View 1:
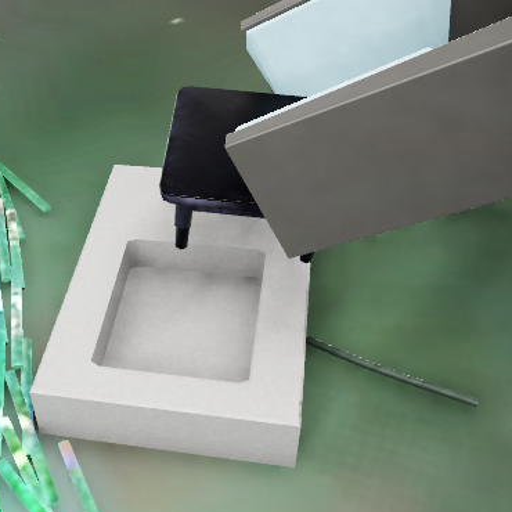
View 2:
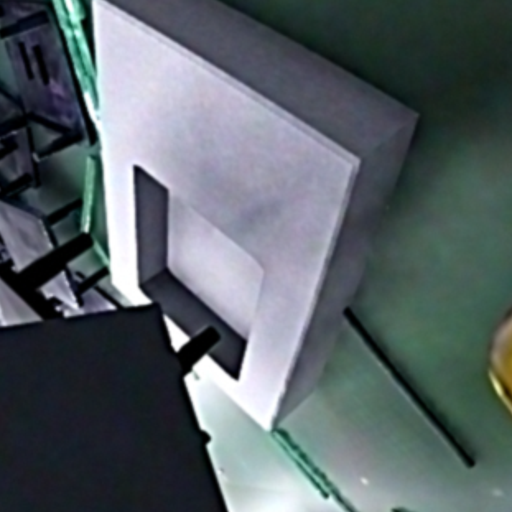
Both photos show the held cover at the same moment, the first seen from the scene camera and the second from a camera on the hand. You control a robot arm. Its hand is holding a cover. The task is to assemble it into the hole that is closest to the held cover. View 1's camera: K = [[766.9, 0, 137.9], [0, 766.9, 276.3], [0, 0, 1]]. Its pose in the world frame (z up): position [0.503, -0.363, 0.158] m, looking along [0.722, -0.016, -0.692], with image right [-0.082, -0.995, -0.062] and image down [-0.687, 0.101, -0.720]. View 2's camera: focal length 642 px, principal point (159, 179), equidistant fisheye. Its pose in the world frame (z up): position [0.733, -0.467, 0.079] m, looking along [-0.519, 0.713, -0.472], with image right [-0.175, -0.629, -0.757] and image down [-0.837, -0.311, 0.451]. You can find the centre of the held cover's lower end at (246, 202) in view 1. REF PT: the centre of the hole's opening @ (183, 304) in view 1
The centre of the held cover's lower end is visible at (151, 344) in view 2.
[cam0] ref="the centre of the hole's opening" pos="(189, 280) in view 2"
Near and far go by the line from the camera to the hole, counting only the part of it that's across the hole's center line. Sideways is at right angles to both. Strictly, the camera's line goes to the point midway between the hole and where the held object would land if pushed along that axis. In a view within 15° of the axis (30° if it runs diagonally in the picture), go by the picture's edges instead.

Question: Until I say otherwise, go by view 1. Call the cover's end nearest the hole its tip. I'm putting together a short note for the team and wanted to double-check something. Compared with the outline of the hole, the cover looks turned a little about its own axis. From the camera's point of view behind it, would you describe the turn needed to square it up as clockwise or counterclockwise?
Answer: Clockwise
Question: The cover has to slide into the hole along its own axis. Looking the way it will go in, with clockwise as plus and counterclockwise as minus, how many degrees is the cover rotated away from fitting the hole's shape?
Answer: -3°
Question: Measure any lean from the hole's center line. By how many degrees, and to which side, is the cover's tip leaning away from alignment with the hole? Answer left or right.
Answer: 4 degrees, left
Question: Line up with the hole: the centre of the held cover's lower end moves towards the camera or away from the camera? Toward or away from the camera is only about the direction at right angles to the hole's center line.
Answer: Towards
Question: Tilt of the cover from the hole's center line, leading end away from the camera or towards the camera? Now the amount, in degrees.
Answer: Away, 1°
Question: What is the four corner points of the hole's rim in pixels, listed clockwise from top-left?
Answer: (128, 238), (266, 250), (250, 384), (88, 365)
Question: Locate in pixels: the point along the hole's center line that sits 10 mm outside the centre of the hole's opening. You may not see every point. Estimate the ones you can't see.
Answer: (182, 275)
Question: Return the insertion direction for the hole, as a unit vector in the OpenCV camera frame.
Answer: [0.06, 0.72, 0.69]
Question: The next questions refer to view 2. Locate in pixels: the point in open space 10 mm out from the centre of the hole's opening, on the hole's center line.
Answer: (155, 304)
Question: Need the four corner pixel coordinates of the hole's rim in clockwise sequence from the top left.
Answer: (132, 160), (264, 267), (238, 385), (137, 289)
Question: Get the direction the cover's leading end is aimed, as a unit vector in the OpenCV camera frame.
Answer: [0.70, -0.49, 0.51]
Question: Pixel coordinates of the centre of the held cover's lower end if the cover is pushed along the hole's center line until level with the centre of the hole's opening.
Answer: (240, 279)
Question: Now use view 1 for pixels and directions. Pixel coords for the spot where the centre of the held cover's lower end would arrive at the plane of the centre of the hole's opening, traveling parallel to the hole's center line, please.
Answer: (243, 270)
